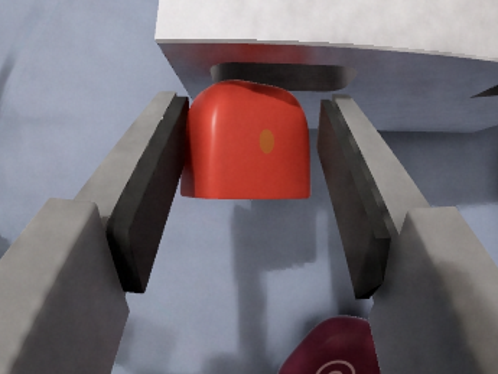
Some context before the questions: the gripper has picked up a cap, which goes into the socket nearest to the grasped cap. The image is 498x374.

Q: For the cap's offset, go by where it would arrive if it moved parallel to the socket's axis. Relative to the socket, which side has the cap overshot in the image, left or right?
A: Left
